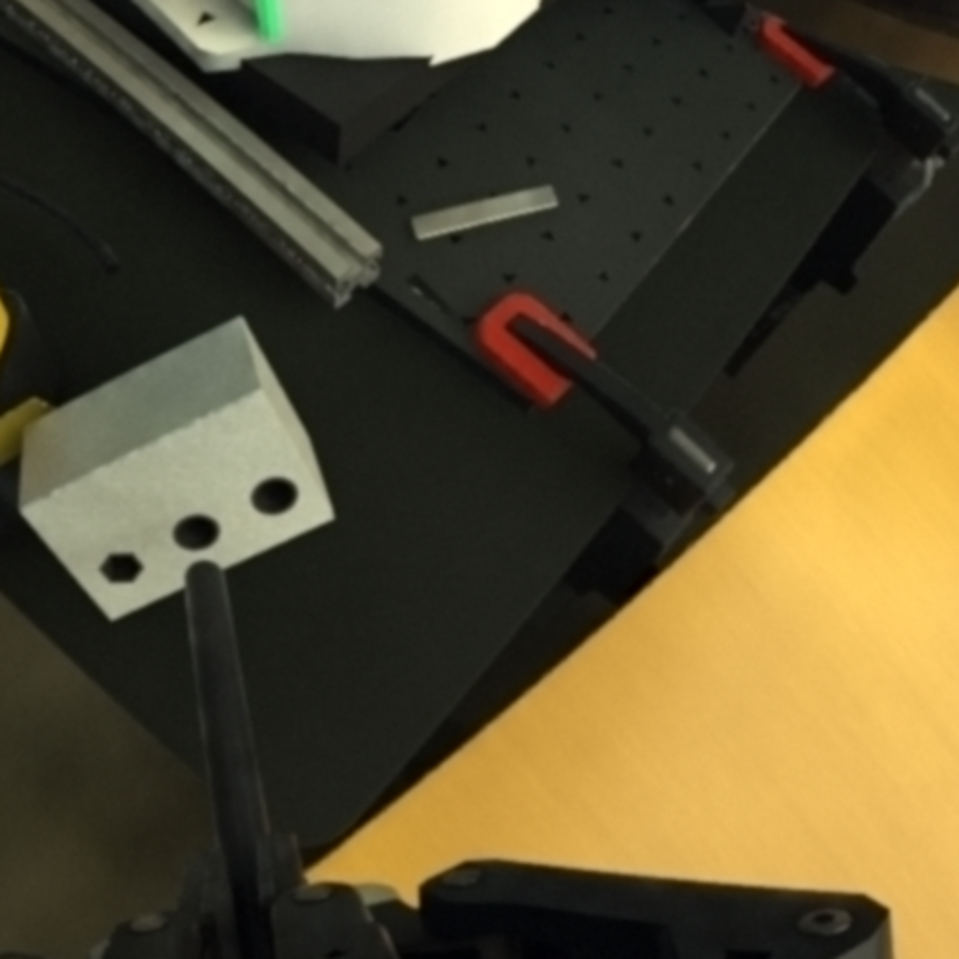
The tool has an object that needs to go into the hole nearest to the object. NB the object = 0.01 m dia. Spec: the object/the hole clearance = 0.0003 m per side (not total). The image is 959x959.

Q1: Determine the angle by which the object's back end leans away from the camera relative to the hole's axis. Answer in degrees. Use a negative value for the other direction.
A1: -7
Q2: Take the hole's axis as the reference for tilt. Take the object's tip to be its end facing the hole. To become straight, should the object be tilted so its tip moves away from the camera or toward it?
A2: It should be tilted so its tip moves toward the camera.
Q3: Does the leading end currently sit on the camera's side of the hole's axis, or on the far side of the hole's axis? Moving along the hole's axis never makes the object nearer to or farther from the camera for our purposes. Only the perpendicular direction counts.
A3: Camera's side
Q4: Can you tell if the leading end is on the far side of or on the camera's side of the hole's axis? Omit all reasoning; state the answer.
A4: Camera's side
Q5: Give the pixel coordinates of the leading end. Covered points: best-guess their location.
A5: [203, 571]
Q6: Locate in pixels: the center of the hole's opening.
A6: [196, 532]
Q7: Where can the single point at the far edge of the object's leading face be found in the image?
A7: [205, 586]
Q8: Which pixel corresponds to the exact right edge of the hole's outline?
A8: [216, 529]
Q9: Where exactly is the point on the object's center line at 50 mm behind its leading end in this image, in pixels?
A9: [222, 706]
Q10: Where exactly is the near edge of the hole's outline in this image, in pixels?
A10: [194, 517]
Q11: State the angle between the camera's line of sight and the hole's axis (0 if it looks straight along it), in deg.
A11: 40°
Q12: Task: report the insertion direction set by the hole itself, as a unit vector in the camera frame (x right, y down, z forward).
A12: [-0.18, -0.66, 0.73]
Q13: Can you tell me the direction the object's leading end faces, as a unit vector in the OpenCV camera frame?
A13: [-0.16, -0.57, 0.81]
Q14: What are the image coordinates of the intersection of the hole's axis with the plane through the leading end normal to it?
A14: [204, 582]
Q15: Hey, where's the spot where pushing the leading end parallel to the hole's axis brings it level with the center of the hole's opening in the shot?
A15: [195, 521]
